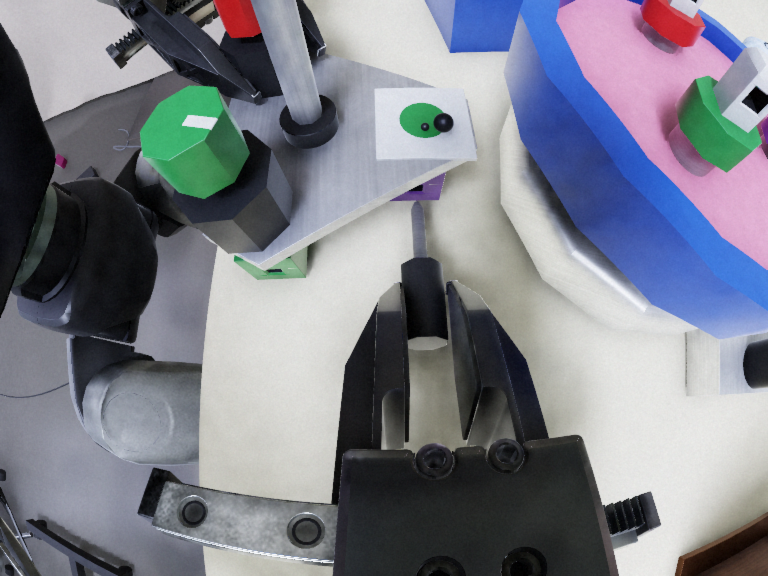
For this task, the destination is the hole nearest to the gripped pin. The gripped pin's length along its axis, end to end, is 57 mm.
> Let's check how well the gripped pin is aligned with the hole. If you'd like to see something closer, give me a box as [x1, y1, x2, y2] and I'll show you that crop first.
[330, 140, 490, 300]
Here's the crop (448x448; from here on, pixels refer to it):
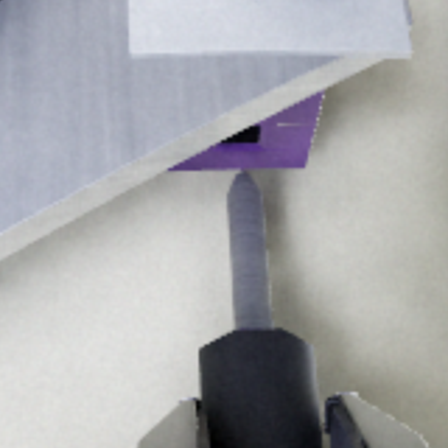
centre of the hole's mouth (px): (239, 137)
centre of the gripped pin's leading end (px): (242, 174)
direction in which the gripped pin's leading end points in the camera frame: [-0.01, -0.89, 0.45]
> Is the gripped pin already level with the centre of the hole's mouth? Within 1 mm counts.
no
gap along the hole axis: 8.4 mm
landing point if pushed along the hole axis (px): (239, 123)
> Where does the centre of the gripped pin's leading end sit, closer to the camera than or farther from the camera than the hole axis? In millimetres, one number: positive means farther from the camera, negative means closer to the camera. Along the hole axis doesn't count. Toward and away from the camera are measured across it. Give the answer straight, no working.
-4.0
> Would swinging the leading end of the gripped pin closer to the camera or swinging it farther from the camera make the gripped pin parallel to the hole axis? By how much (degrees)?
closer, 12.2°
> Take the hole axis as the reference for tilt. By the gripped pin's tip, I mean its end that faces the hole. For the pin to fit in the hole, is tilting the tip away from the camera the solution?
No
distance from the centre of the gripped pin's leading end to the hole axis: 4.0 mm
